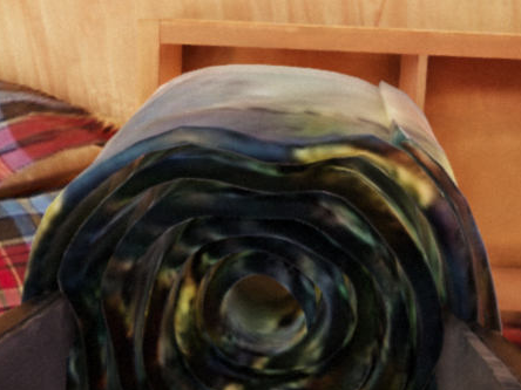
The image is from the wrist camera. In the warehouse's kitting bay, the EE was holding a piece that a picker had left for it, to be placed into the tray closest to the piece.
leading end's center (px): (279, 219)
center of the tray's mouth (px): (283, 176)
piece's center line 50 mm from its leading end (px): (264, 321)
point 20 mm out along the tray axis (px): (281, 191)
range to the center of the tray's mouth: 24.7 cm
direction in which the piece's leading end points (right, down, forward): [0.05, -0.28, 0.96]
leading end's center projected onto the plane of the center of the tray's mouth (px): (284, 176)

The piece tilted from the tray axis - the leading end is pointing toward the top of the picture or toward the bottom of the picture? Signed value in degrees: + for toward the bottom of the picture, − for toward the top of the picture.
-8

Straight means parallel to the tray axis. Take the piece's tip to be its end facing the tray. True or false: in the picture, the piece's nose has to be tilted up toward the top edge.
False

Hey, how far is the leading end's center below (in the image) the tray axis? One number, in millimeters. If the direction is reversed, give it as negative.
0

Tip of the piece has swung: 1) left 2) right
2
